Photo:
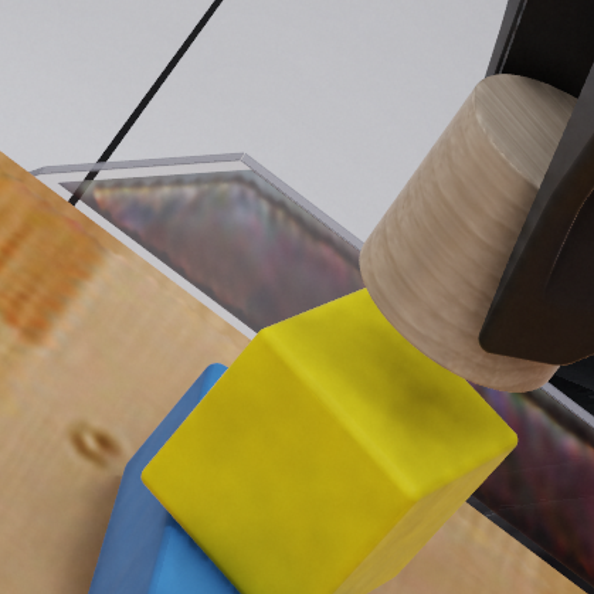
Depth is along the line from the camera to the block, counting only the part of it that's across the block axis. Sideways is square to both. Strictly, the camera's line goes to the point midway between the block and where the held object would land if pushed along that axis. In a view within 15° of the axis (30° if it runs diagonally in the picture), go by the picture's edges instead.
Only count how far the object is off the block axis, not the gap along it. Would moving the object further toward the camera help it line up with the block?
Yes
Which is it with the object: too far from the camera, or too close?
Too far from the camera, 1 mm.
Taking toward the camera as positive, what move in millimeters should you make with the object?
1 mm
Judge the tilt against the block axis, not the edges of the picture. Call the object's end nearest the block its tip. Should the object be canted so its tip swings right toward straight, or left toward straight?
Left
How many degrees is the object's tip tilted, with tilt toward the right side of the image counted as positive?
4.1°
